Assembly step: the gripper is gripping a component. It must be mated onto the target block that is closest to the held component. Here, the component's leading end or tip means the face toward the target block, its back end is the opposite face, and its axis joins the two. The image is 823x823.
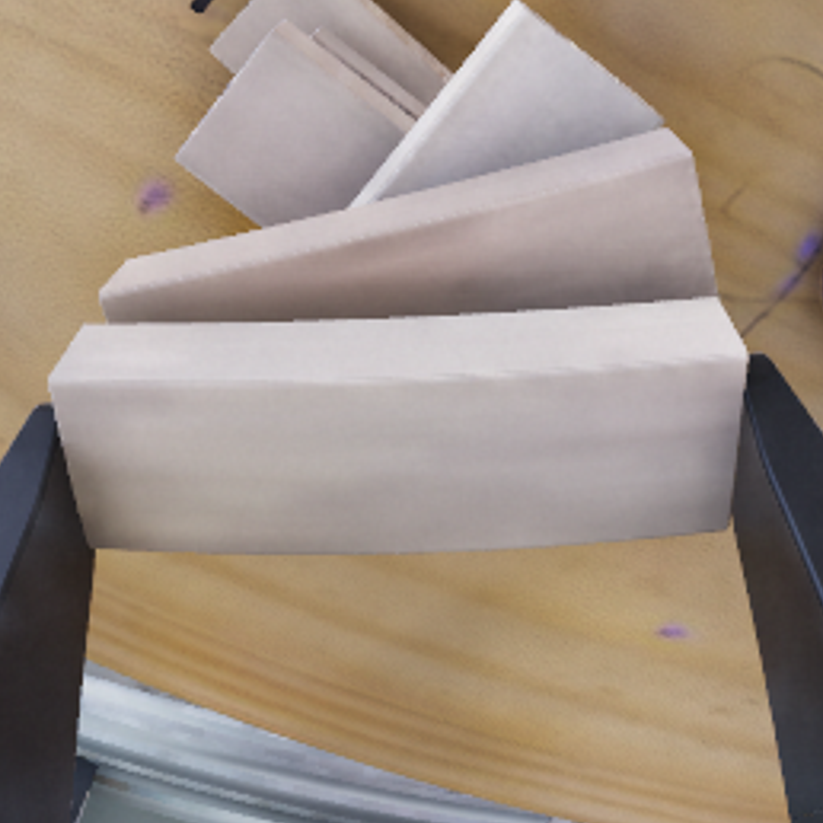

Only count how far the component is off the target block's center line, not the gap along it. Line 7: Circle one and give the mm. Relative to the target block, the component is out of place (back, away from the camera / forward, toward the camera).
Back, away from the camera, 8.9 mm
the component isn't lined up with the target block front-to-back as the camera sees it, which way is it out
back, away from the camera
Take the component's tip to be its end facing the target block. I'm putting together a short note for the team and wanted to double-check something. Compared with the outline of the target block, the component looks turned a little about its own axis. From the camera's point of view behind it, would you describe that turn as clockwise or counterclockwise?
Clockwise
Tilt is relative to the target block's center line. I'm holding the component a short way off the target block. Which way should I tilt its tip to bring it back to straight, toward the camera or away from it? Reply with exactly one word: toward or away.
away
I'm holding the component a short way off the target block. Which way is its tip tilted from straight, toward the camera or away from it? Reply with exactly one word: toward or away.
toward
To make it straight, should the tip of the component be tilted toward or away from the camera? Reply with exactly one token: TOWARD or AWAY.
AWAY
